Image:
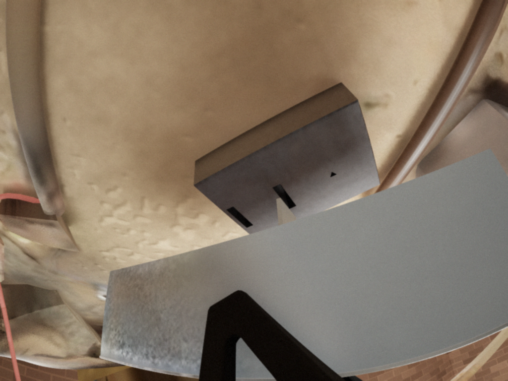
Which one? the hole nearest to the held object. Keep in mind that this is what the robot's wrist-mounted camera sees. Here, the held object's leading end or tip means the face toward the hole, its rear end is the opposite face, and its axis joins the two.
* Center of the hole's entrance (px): (284, 197)
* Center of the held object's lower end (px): (286, 208)
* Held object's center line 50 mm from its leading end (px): (295, 288)
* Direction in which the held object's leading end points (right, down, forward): [-0.03, -0.78, 0.62]
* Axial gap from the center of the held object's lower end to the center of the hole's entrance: 16.3 mm
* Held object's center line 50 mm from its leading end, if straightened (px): (305, 284)
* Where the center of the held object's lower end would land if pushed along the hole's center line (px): (281, 189)
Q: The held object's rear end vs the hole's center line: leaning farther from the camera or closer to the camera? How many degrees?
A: Farther, 3°
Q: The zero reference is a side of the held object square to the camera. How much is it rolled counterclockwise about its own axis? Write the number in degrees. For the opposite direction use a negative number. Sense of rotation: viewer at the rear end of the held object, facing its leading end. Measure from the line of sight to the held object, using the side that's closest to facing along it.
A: 19
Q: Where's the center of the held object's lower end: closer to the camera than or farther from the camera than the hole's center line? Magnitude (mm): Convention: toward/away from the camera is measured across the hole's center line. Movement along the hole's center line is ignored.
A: Closer, 8.7 mm
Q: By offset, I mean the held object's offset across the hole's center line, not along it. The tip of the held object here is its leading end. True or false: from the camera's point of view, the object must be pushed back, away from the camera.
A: True
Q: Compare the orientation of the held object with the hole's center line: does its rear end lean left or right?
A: Left
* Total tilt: 7°
